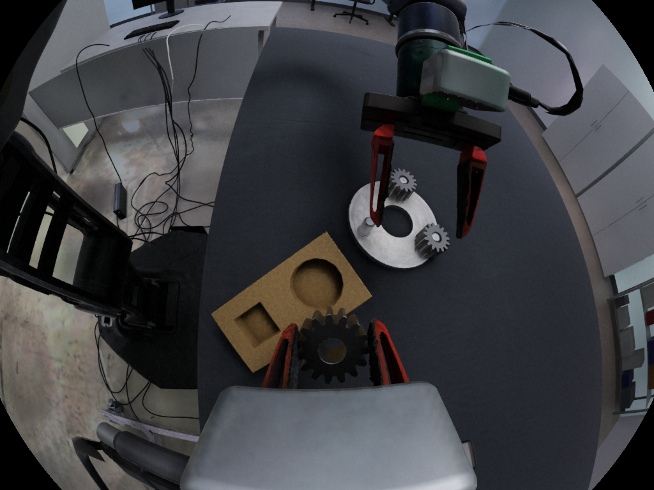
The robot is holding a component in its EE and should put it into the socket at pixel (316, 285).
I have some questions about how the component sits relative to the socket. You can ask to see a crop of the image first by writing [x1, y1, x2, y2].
[190, 210, 420, 440]
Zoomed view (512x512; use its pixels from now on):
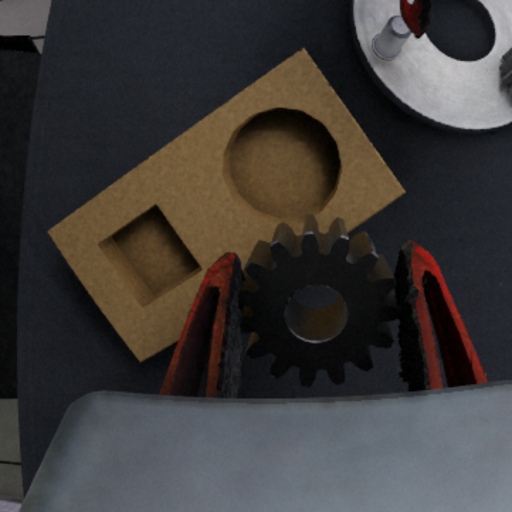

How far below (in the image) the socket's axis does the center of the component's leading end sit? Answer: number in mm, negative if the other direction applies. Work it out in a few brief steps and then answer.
Leading end at (316, 284), socket at (281, 167)
Gap along the axis ≈ 44.6 mm
Pushed straight in, it lands at (317, 247)
Its miss has a component of 80.3 px toward the bottom of the picture
Scale that way ≈ 2.67 px/mm
Offset = 80.3 / 2.67 = 30.1 mm
Answer: 30.1

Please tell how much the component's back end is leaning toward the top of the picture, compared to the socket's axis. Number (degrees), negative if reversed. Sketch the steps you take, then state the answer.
Leading end at (316, 284)
20 mm back along its center line: (316, 307)
If it were straight, that would be at (315, 308)
The difference has a component of 0.9 px toward the top of the picture
At about 3.57 px/mm, that's 0.9 / 3.57 = 0.3 mm
Its back end leans asin(0.3 / 20) = 1° that way, so its leading end points toward the bottom of the picture
Answer: 1

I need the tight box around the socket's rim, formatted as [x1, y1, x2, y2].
[223, 108, 340, 225]

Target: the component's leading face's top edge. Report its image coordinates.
(316, 213)

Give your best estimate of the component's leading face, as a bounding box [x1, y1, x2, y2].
[244, 214, 389, 350]

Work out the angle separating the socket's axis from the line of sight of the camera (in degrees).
7
